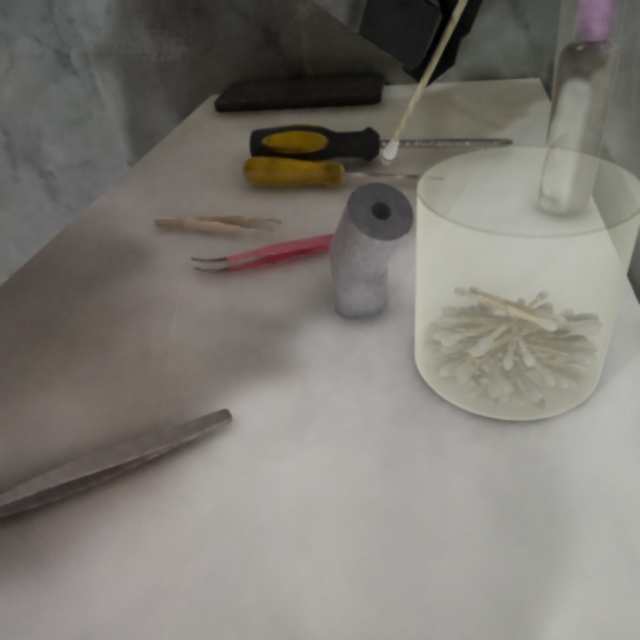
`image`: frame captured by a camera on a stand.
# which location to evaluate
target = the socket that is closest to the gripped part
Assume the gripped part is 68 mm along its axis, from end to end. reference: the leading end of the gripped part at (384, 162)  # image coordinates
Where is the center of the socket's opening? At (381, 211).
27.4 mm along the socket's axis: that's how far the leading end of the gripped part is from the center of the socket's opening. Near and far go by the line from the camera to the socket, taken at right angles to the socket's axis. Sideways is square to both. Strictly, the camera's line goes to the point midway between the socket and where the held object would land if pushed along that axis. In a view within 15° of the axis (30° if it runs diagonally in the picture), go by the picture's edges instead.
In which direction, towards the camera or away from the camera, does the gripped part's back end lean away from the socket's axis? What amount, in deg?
towards, 0.7°
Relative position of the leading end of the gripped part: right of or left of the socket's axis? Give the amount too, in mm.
left, 7 mm
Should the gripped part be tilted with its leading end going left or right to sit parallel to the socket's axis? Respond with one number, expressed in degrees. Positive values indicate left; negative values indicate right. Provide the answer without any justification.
-0.5
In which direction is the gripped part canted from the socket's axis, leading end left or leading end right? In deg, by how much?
left, 0.5°
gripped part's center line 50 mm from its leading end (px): (436, 55)
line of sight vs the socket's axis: 36.7°
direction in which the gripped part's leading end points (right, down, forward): [-0.19, 0.36, 0.91]
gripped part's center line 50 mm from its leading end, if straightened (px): (435, 53)
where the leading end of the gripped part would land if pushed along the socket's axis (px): (365, 204)
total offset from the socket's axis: 7 mm
